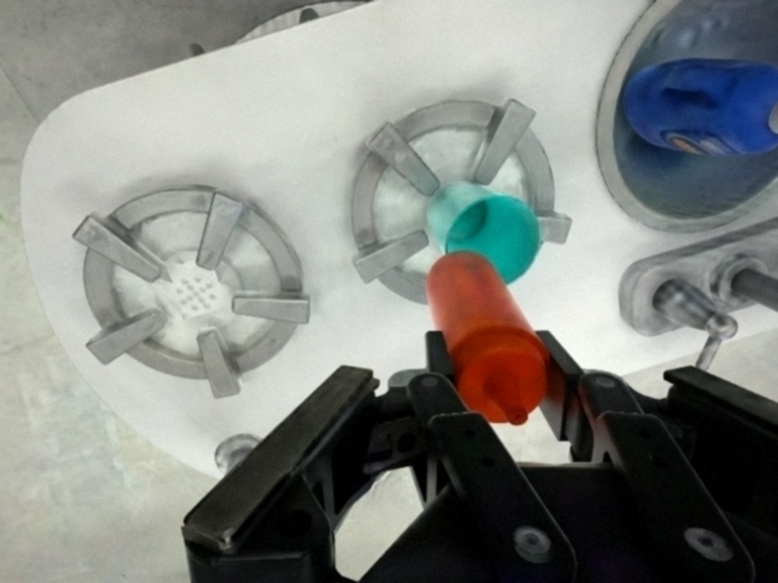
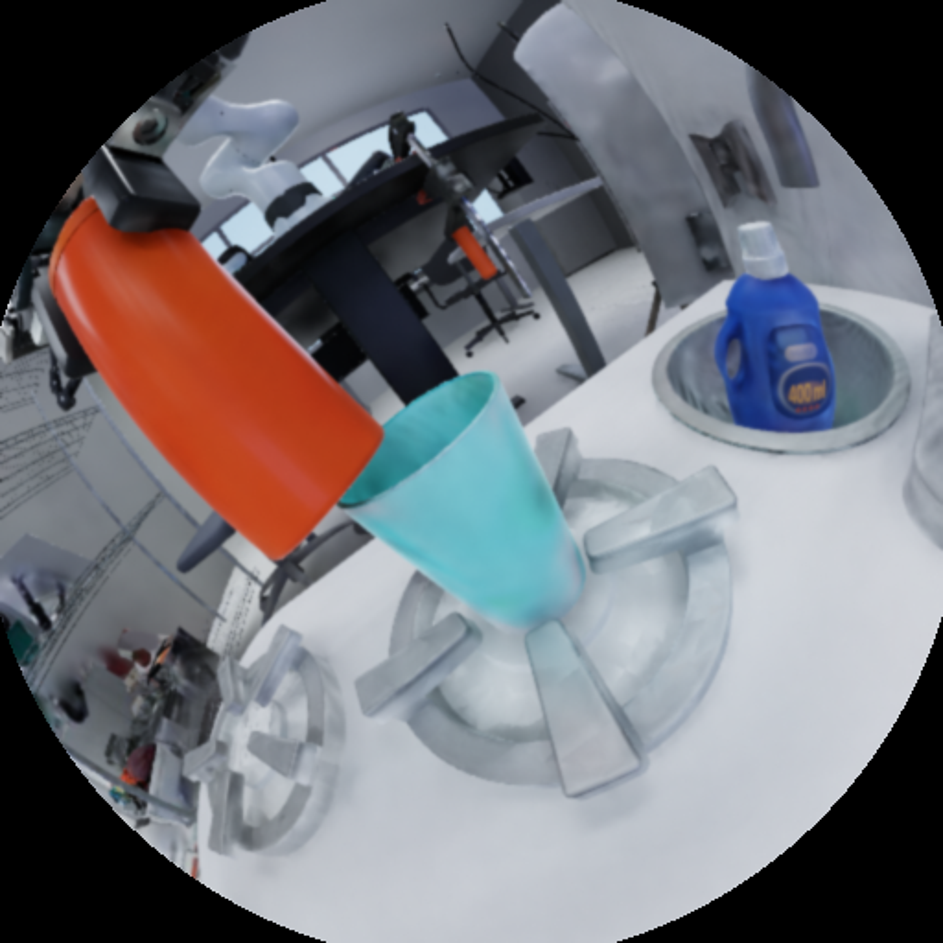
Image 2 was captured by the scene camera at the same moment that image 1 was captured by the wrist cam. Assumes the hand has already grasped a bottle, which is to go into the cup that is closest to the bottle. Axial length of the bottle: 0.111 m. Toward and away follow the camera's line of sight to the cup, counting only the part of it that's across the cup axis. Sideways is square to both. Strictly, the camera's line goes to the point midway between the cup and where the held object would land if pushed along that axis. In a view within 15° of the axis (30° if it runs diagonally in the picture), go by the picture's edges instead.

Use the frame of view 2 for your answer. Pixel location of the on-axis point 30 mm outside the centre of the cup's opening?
(331, 330)
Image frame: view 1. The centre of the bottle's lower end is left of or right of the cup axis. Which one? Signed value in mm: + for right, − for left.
-15.9
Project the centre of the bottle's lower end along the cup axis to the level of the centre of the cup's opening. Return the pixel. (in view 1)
(459, 281)
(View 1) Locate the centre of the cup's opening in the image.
(493, 244)
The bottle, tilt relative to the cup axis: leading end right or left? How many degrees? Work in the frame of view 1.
right, 8°
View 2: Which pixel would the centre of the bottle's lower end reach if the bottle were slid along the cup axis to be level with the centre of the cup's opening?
(341, 508)
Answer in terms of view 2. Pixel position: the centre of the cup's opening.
(409, 431)
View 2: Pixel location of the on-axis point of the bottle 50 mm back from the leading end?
(175, 333)
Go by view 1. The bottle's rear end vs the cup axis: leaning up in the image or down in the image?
up
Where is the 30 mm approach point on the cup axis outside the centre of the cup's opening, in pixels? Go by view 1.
(516, 265)
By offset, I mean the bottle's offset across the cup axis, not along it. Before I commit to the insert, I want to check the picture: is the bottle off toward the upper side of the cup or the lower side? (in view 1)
It's off toward the lower side in the picture.
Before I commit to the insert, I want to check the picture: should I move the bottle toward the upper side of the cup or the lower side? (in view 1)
Move it toward the upper side in the picture.
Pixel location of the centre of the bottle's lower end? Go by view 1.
(461, 284)
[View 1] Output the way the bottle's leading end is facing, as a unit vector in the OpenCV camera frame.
[0.02, -0.33, 0.94]
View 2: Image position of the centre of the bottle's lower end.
(328, 495)
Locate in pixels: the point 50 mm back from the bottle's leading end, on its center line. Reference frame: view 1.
(478, 324)
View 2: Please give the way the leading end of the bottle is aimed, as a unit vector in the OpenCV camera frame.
[0.65, 0.67, 0.36]
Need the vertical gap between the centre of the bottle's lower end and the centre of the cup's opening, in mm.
4.0 mm
